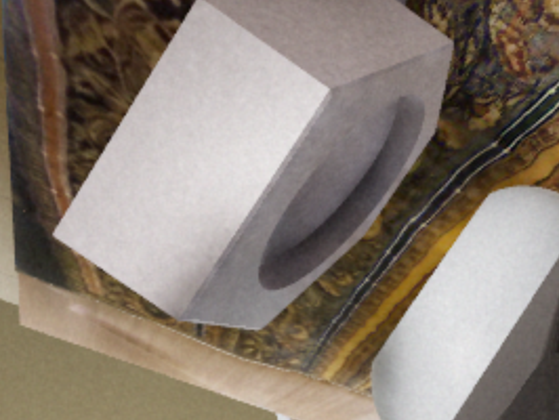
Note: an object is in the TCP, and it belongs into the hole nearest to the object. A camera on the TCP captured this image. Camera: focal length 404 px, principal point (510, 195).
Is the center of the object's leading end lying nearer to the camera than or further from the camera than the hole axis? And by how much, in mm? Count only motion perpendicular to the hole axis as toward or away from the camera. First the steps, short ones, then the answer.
Leading end at (434, 273), hole at (354, 192)
Gap along the axis ≈ 31.8 mm
Pushed straight in, it lands at (326, 197)
Its miss has a component of 18.9 px nearer to the camera
Scale that way ≈ 1.16 px/mm
Offset = 18.9 / 1.16 = 16.3 mm
Final answer: Nearer, 16.3 mm
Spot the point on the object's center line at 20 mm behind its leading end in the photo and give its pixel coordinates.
(502, 318)
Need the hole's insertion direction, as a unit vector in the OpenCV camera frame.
[-0.81, -0.58, -0.03]
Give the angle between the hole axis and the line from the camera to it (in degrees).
74°
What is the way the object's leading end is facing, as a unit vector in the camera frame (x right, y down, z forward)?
[-0.82, -0.57, -0.04]
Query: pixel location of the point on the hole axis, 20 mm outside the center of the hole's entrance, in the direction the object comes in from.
(412, 232)
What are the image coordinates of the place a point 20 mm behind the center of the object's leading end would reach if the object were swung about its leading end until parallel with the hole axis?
(501, 320)
